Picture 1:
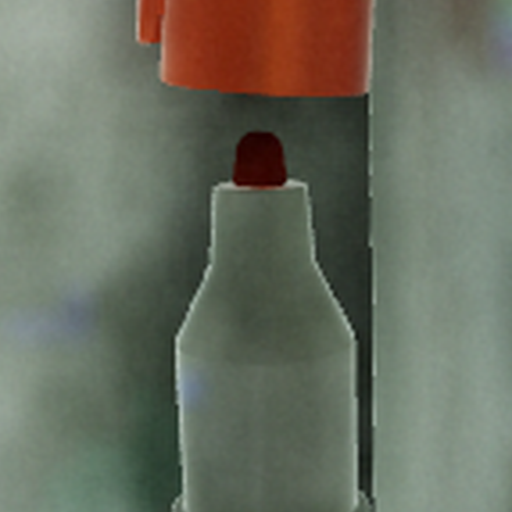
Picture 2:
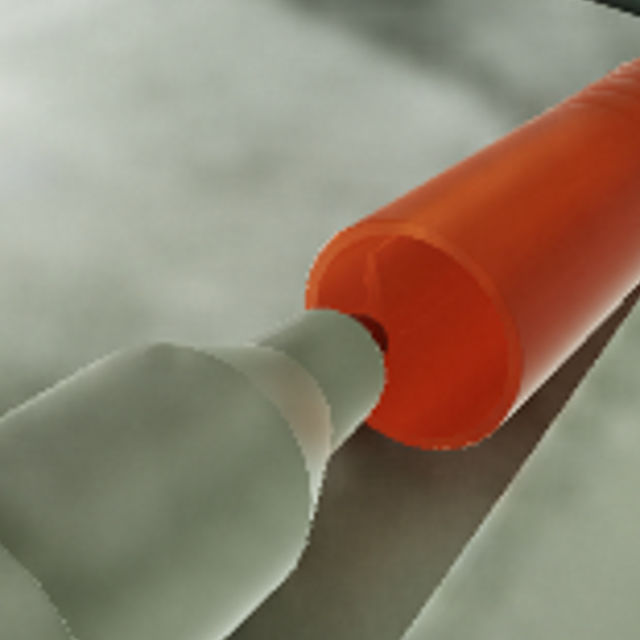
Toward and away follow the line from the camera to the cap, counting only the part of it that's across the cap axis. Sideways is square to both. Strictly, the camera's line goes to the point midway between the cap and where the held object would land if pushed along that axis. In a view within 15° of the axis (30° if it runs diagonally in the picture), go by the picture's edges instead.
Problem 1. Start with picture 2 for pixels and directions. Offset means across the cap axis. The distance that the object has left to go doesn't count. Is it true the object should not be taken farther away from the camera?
No
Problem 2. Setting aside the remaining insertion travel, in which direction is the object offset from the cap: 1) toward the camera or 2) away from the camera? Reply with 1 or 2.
1
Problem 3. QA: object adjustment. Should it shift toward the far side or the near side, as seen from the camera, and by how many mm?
Far side, 1.2 mm
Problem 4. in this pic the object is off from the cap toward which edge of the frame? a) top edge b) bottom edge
a
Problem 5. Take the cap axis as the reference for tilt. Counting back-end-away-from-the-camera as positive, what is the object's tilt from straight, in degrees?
-6 degrees
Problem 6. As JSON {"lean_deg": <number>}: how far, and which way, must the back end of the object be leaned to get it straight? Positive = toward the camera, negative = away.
{"lean_deg": -6}
